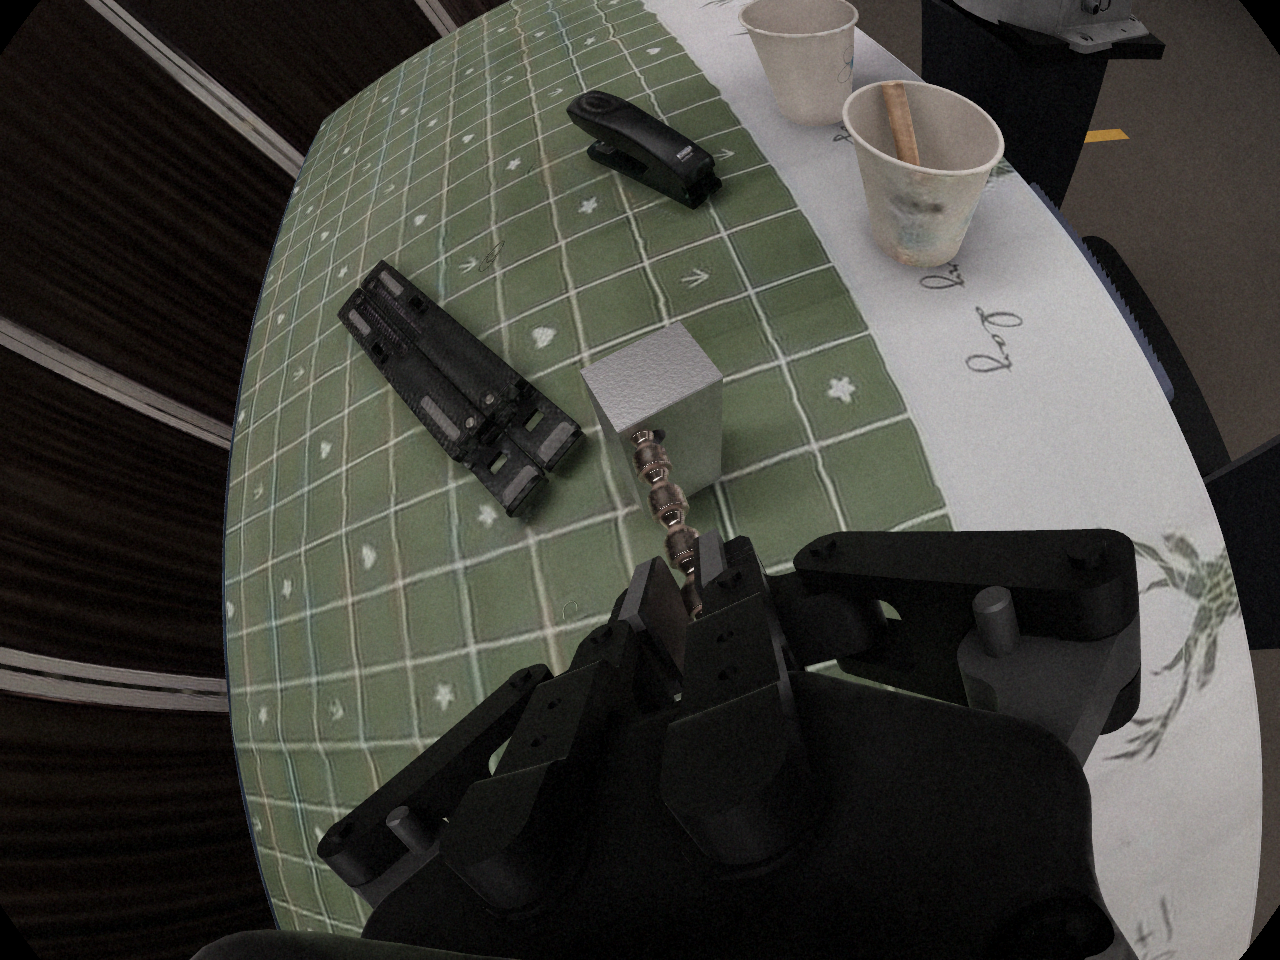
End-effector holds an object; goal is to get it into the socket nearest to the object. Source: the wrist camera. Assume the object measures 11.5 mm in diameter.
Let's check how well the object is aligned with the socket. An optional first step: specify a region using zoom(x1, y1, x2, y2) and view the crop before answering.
zoom(550, 370, 710, 530)
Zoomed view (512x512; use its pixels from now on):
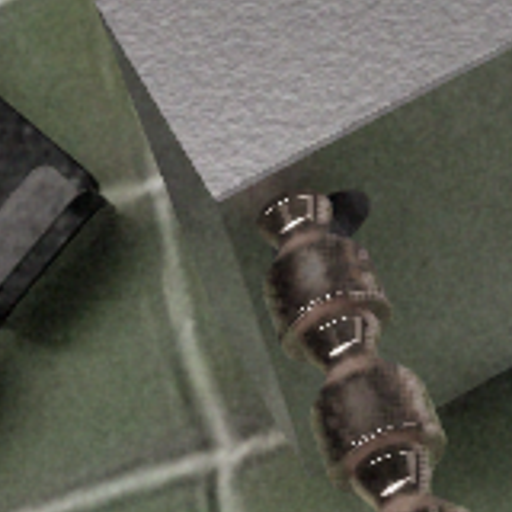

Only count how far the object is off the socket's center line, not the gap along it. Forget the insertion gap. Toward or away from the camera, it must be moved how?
Away from the camera

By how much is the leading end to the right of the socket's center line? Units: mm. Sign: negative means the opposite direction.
-1.6

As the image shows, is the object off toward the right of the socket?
No

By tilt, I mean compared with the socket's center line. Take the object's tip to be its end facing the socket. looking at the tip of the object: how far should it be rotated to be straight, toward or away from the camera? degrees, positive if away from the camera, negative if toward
-10°

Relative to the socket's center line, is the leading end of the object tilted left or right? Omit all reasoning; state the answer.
right

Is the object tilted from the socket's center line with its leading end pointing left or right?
right
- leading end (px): [292, 211]
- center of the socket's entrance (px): [320, 228]
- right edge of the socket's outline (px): [369, 197]
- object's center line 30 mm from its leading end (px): [384, 449]
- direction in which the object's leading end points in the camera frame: [-0.29, -0.79, 0.54]
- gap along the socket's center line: 1.3 mm
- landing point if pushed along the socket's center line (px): [286, 202]
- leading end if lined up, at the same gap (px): [326, 237]
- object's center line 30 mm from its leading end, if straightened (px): [438, 444]
